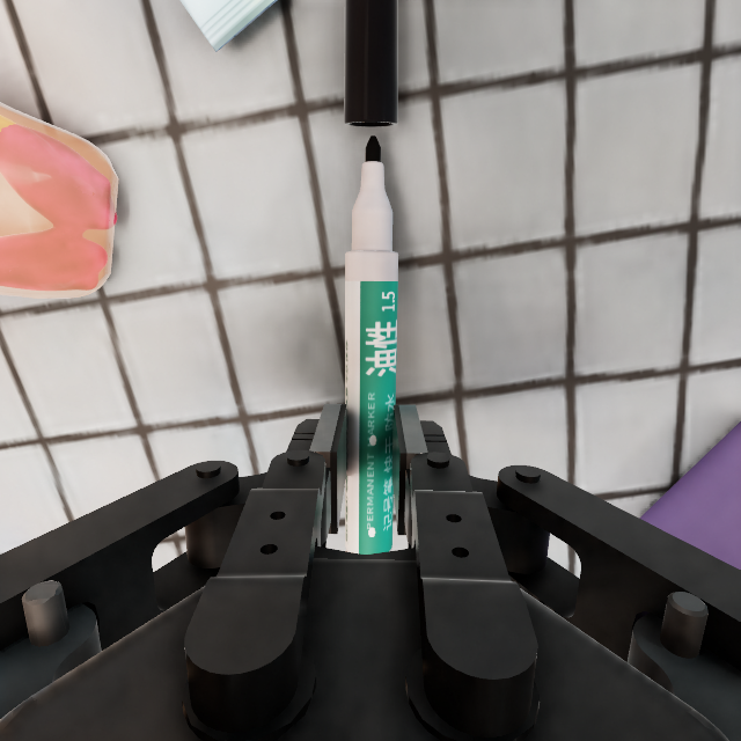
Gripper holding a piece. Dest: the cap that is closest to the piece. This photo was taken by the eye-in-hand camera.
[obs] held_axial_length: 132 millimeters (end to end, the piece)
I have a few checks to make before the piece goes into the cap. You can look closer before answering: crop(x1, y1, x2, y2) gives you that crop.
crop(320, 90, 460, 230)
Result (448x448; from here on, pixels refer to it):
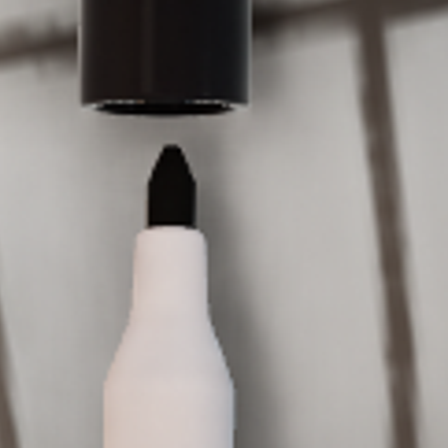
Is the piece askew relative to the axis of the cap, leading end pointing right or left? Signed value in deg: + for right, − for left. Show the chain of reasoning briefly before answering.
Leading end at (171, 147)
20 mm back along its center line: (169, 387)
If it were straight, that would be at (170, 388)
The difference has a component of 1.8 px left
At about 11.15 px/mm, that's 1.8 / 11.15 = 0.2 mm
Its back end leans asin(0.2 / 20) = 1° that way, so its leading end points right
=> 1
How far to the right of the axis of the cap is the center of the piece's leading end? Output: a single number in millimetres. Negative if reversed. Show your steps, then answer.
Leading end at (171, 147), cap at (165, 109)
Gap along the axis ≈ 3.3 mm
Pushed straight in, it lands at (171, 106)
Its miss has a component of 6.8 px right
Scale that way ≈ 11.53 px/mm
Offset = 6.8 / 11.53 = 0.6 mm
=> 0.6
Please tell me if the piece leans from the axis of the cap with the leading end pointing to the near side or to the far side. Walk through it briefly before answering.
If it were straight, the piece would be seen about 86° from end-on
It's seen about 76° from end-on
Its back end leans 86 - 76 = 10° to the near side, so its leading end points to the far side
=> Far side
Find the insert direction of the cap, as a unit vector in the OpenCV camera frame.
[0.00, -0.94, -0.34]
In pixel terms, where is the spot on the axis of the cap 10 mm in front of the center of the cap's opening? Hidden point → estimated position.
(164, 232)
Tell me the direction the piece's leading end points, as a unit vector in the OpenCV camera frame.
[0.01, -0.99, -0.17]
